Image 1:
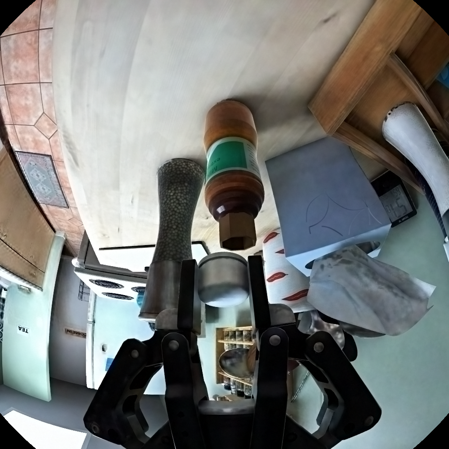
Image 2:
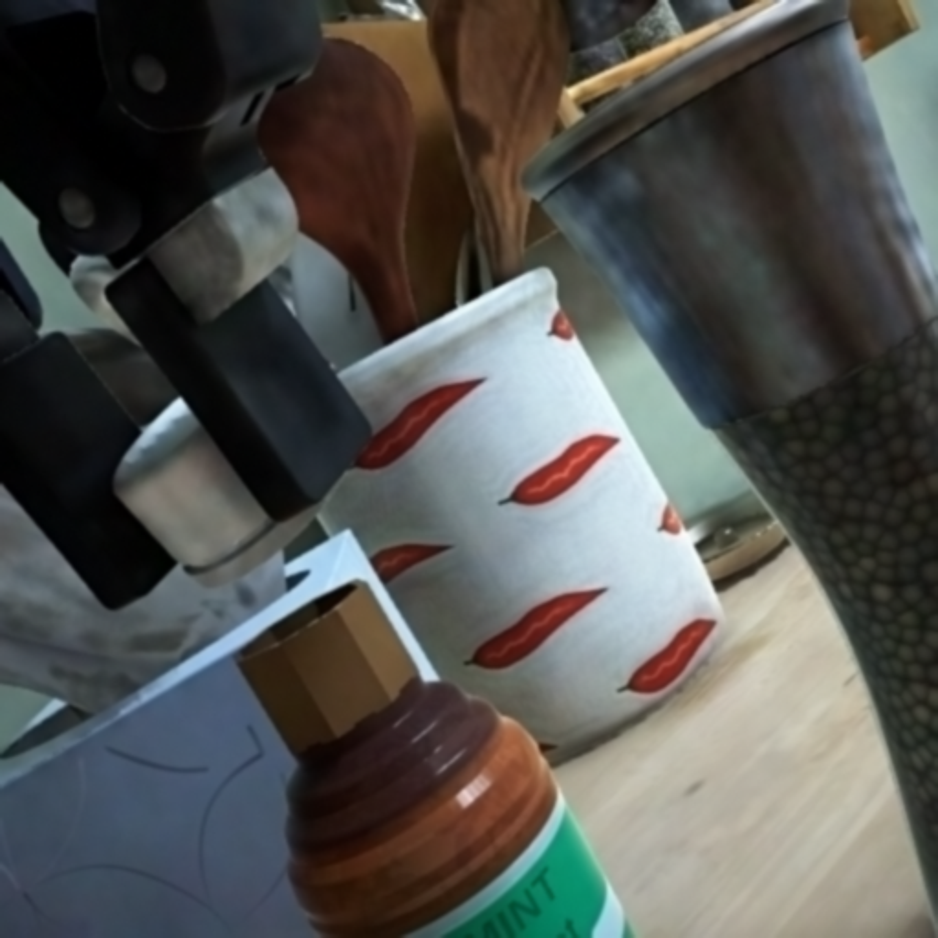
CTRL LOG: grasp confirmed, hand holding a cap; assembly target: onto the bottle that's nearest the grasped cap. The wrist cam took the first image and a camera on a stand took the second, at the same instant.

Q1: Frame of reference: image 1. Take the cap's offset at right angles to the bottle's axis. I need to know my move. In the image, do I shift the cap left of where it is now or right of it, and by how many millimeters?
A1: Right of it, 10.0 mm

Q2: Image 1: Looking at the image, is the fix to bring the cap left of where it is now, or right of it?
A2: The fix is to bring it right.

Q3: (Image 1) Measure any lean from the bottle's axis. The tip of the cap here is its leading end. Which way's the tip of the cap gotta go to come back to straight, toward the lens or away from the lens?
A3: Toward

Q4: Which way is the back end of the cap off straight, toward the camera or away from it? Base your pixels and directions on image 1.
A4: Toward the camera, by 19.7°.

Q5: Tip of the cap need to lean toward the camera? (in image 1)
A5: Yes

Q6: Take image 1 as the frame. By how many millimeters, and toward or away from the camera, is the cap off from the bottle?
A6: 3.7 mm toward the camera.
